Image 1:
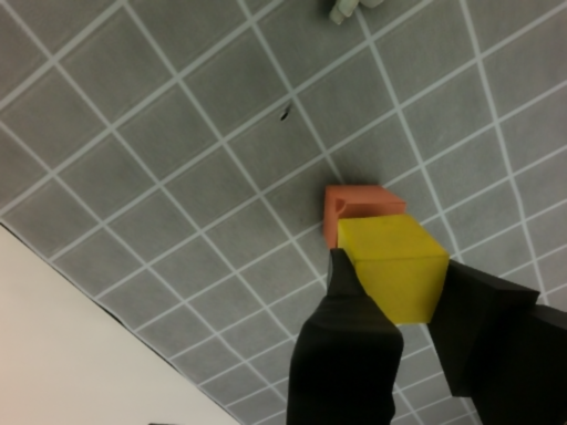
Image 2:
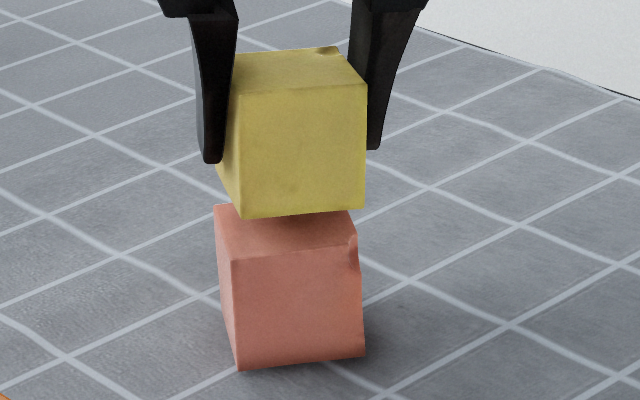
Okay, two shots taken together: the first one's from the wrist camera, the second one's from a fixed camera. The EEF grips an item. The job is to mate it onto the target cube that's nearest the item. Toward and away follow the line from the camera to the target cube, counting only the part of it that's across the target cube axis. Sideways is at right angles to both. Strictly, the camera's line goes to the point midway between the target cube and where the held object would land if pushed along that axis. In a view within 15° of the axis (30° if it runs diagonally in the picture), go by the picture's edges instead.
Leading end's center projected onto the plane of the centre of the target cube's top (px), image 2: (290, 215)

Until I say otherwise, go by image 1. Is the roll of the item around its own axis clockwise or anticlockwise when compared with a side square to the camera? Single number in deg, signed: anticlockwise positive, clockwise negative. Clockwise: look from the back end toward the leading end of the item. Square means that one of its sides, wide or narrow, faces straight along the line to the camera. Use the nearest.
-26
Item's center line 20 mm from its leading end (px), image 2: (290, 120)

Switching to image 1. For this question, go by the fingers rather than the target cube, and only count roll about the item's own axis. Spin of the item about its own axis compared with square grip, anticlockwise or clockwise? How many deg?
6° anticlockwise
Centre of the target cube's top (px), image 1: (369, 233)

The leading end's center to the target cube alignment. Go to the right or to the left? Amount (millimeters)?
3.4 mm right

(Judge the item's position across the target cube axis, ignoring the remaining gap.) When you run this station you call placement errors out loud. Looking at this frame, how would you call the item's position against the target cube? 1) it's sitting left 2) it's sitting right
1
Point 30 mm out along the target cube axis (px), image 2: (279, 120)
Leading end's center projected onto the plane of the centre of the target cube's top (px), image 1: (365, 239)
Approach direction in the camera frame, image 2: [0.05, 0.90, 0.44]

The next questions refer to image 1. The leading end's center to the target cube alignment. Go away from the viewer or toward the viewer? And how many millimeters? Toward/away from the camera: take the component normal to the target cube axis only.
1.4 mm toward

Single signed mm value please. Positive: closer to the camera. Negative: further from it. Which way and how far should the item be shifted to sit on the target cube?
1.4
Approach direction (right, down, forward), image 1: [-0.05, -0.38, 0.93]

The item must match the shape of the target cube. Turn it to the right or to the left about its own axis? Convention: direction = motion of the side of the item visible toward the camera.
Right

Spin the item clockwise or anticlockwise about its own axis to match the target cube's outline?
Clockwise
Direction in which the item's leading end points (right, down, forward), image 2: [-0.03, 0.91, 0.40]
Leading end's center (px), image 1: (370, 246)
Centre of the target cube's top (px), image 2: (285, 221)
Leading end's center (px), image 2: (288, 189)
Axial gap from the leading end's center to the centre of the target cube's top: 8.0 mm

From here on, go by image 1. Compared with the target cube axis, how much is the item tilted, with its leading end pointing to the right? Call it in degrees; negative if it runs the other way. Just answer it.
+5
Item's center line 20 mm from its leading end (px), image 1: (383, 270)
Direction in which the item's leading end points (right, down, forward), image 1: [0.04, -0.40, 0.91]
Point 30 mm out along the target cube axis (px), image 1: (394, 265)
